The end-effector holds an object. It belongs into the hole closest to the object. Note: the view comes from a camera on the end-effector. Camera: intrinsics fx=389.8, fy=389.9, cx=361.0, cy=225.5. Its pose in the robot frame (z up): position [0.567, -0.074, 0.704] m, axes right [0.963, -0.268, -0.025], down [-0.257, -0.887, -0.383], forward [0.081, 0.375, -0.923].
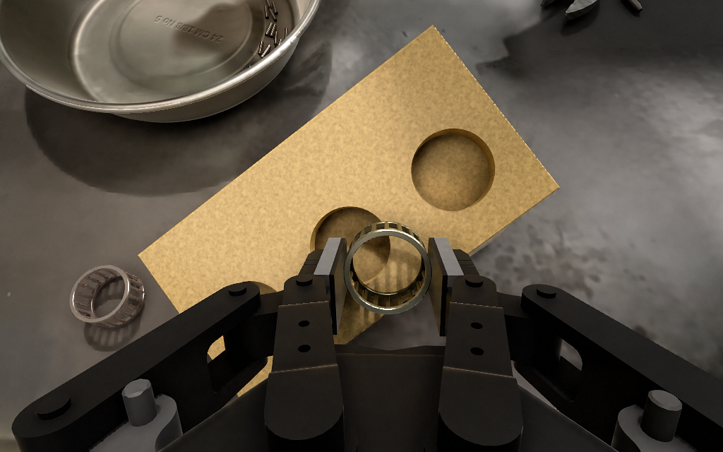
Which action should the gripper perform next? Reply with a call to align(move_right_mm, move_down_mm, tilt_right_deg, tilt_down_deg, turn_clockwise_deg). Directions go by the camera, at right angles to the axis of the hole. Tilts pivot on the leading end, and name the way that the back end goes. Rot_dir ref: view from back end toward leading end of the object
align(-16.1, -5.2, -1, -11, 0)
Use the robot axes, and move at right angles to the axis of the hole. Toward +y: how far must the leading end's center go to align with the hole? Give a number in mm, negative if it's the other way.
9.4
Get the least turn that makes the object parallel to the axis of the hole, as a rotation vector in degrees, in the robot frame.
[-11, 2, -1]
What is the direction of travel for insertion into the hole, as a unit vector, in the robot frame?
[0.16, 0.36, -0.92]
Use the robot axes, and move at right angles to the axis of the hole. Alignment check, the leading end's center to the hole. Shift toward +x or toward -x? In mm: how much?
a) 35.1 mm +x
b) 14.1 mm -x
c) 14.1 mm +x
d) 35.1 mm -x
b
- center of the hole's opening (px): (349, 246)
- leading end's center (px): (387, 259)
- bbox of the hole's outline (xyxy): [310, 206, 390, 287]
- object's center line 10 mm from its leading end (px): (387, 266)
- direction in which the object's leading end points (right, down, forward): [0.06, -0.19, 0.98]
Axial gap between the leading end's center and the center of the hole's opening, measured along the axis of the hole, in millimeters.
Unclear when looking along the axis: roughly 0 to 14 mm. A look from the side would settle it.
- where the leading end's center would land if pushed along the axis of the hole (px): (387, 259)
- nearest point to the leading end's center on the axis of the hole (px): (348, 247)
